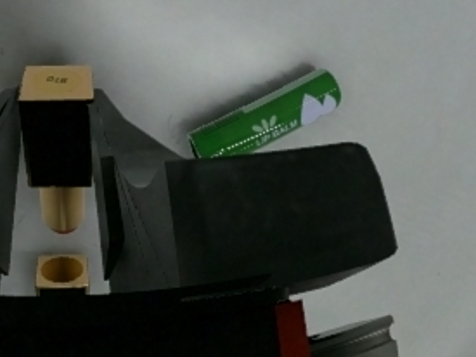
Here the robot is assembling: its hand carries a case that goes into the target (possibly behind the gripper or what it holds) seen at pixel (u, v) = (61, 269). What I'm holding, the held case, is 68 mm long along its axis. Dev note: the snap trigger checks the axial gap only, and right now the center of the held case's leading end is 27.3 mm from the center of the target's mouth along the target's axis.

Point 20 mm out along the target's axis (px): (59, 234)
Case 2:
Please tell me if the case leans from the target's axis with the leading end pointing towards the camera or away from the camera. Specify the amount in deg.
Away, 15°
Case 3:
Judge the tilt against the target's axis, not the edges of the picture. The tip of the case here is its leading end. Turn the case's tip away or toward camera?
toward
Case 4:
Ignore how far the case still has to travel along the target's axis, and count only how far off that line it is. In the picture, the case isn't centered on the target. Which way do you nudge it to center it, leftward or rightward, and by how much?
Leftward, 2.1 mm
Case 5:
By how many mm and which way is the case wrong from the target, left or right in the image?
2.1 mm right
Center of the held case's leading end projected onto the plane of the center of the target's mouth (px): (66, 273)
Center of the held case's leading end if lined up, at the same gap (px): (58, 220)
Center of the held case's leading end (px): (63, 223)
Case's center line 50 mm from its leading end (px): (59, 126)
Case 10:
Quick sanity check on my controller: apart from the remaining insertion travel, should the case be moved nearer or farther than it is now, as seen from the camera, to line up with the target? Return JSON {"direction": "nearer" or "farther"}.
{"direction": "farther"}
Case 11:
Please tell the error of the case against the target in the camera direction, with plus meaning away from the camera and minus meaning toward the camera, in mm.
-3.0 mm
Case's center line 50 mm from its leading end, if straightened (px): (57, 110)
